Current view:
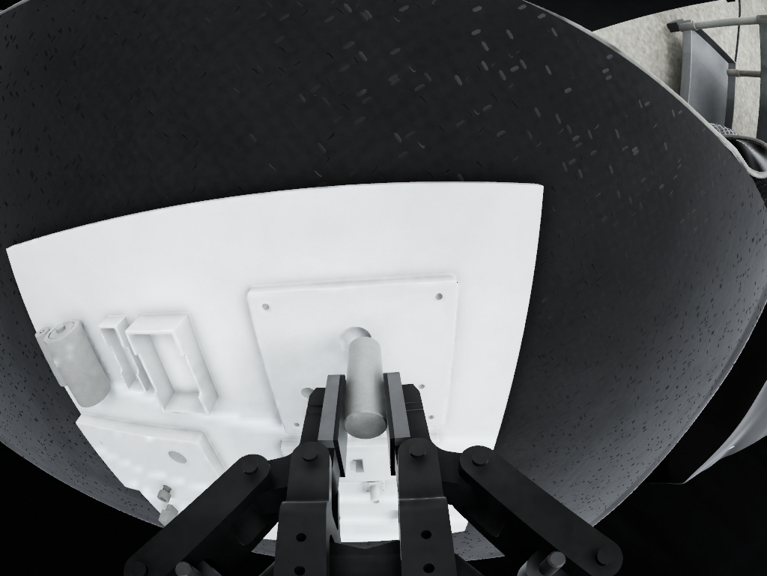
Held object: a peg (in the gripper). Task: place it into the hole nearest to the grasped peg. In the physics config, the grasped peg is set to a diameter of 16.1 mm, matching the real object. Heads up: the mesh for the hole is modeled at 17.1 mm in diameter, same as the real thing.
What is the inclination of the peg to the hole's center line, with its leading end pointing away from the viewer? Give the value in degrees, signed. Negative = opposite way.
+1
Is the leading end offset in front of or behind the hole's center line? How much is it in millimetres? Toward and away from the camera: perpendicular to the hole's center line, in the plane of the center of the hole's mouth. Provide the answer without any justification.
In front, 6.8 mm
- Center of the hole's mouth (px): (355, 340)
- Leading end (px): (364, 350)
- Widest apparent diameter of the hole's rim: 32 px
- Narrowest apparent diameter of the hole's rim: 26 px
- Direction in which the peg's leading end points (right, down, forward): [-0.05, -0.41, 0.91]
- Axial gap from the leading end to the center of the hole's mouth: 18.4 mm
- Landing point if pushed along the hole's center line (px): (364, 329)
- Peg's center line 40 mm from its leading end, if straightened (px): (366, 409)
